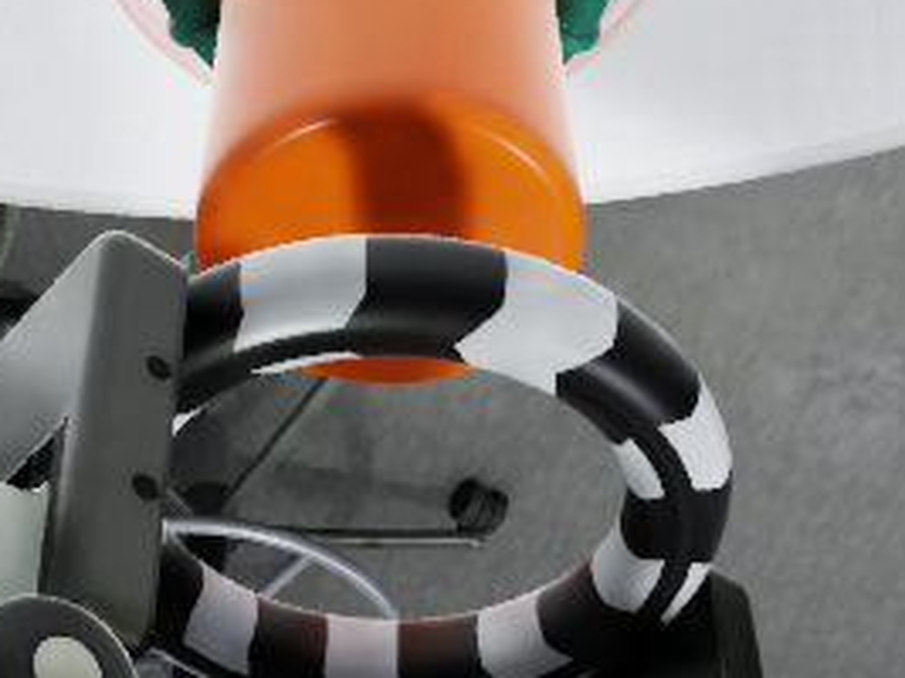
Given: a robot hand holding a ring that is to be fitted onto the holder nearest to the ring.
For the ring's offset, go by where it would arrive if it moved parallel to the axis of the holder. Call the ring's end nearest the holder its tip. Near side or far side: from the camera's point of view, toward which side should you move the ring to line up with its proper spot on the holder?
Far side
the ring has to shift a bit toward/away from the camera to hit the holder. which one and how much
away, 2.2 mm
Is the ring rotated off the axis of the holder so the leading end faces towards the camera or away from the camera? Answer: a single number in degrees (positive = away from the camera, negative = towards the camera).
0
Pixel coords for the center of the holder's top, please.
[389, 264]
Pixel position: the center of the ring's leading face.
[388, 458]
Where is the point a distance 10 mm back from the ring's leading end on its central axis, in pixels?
[388, 544]
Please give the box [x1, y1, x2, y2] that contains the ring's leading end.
[73, 221, 705, 638]
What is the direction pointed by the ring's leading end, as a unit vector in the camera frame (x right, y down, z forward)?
[0.01, -0.76, 0.65]
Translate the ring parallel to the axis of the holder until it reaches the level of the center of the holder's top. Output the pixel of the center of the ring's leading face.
[387, 248]
